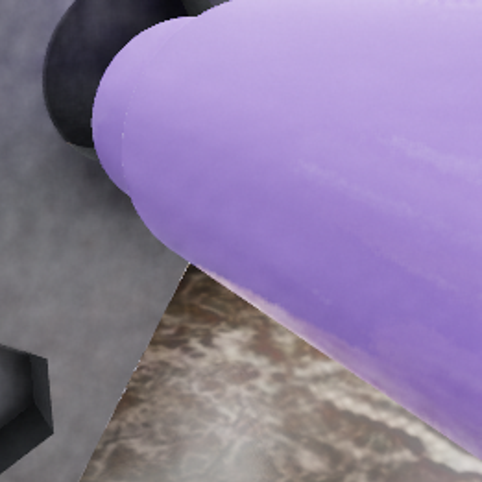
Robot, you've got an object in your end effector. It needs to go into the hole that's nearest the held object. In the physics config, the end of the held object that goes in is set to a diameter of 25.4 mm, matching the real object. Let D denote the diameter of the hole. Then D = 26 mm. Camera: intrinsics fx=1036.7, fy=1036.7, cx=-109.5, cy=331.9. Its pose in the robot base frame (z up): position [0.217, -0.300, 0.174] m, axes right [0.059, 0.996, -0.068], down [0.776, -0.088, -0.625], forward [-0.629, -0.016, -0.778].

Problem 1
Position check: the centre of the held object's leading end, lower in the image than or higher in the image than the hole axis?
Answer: Lower
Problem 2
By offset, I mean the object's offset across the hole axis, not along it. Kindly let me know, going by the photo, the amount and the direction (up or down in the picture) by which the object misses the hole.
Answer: Down, 2.7 mm
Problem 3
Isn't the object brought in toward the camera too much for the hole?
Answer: No
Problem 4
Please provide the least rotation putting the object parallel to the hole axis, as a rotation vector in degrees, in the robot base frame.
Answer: [-1, 4, 1]
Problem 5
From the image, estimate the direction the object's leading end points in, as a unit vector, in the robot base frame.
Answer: [-0.85, -0.12, -0.52]
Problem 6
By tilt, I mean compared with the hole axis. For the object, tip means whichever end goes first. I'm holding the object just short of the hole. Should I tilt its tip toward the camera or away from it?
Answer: Toward the camera.
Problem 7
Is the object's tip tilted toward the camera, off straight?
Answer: No.
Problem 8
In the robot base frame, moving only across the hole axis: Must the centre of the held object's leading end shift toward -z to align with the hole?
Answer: No
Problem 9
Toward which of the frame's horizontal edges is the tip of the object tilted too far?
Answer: Toward the bottom edge
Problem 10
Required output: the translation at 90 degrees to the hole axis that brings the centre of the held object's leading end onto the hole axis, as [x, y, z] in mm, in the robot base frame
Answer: [-2.0, -4.7, 5.3]
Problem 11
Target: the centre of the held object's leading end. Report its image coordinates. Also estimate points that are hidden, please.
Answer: (179, 114)
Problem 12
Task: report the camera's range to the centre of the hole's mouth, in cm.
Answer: 14.9 cm
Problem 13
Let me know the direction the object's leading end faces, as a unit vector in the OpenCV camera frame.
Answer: [-0.13, -0.32, 0.94]
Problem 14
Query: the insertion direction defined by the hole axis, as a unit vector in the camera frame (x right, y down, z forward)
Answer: [-0.16, -0.39, 0.91]
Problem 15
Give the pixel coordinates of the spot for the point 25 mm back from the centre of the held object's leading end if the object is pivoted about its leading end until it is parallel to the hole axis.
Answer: (270, 157)
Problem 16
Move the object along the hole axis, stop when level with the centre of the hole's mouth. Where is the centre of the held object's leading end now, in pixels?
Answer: (167, 108)
